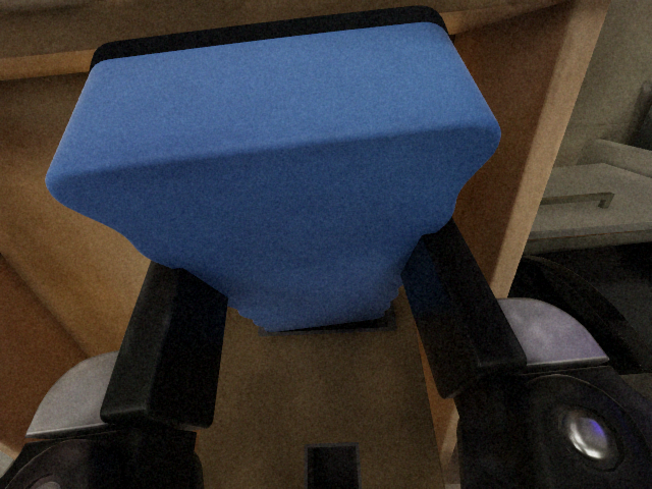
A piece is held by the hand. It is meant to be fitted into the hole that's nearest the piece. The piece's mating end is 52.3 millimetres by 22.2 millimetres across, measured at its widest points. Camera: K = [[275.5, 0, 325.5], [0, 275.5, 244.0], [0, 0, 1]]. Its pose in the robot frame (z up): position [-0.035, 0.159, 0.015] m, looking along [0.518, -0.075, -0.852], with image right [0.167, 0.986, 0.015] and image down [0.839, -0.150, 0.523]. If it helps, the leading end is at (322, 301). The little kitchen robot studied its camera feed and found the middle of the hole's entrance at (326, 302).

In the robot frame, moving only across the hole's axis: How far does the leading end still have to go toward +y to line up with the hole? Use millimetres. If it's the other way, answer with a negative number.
1.5
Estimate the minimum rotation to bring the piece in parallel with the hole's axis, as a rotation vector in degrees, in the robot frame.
[-1, -2, -1]
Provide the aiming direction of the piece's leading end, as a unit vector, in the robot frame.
[0.84, -0.08, -0.54]
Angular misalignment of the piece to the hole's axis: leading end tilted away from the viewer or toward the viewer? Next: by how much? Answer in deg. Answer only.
2° away
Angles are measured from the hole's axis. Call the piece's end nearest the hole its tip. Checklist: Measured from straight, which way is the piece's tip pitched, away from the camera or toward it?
The tip is pitched 2° away from the camera.
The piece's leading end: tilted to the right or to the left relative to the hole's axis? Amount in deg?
1° right
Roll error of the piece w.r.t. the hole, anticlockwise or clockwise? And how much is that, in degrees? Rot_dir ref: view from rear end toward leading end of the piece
4° anticlockwise
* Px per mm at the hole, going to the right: 2.1
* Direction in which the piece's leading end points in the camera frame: [0.05, 0.44, 0.90]
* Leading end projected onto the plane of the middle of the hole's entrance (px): (323, 302)
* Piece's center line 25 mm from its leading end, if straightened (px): (320, 281)
